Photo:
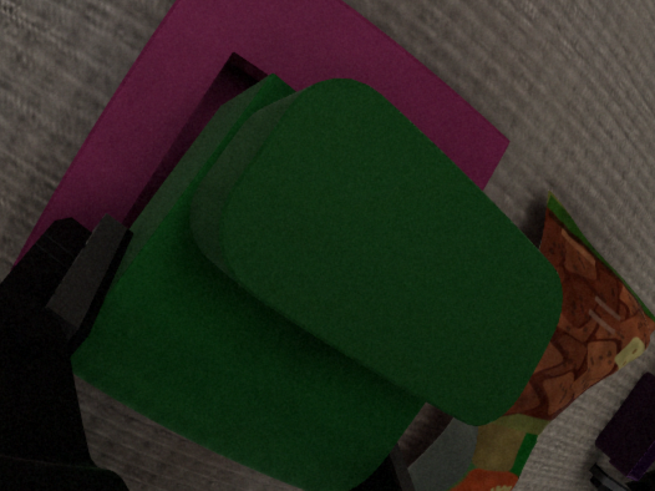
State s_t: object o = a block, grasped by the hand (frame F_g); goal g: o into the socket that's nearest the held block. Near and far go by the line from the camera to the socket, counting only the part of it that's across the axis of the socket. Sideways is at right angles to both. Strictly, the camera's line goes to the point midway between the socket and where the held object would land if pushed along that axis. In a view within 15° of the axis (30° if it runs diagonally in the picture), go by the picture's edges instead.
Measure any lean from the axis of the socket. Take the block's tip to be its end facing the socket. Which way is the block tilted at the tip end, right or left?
Left
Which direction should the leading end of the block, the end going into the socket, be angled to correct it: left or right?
right
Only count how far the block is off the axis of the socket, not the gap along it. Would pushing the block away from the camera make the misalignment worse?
Yes
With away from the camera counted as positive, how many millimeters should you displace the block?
-7 mm
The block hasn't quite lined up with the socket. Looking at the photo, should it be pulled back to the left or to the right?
It should be pulled back to the right.
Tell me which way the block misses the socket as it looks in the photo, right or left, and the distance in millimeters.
Left, 11 millimeters
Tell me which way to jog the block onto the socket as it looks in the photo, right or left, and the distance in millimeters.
Right, 11 millimeters
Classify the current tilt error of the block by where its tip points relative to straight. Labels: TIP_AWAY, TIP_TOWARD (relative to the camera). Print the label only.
TIP_AWAY
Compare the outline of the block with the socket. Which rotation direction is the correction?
Counterclockwise
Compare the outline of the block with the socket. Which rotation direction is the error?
Clockwise
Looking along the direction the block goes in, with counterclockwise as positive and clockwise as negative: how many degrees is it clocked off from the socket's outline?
-5°
